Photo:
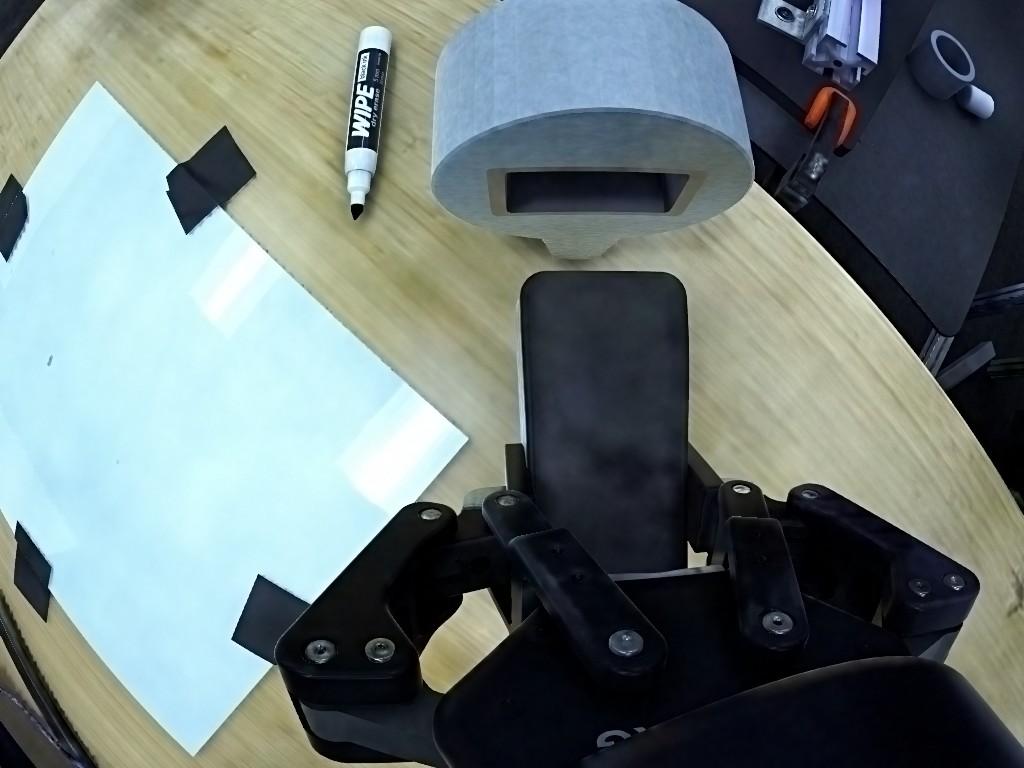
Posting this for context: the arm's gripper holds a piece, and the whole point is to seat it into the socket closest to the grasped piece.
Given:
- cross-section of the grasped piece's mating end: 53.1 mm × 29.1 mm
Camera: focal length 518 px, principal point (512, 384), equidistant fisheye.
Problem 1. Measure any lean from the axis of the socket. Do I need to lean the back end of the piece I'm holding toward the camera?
No.

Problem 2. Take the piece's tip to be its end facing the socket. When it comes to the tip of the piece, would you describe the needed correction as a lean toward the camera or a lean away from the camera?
Toward

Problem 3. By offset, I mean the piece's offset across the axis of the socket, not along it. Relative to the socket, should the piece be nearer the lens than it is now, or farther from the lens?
Nearer
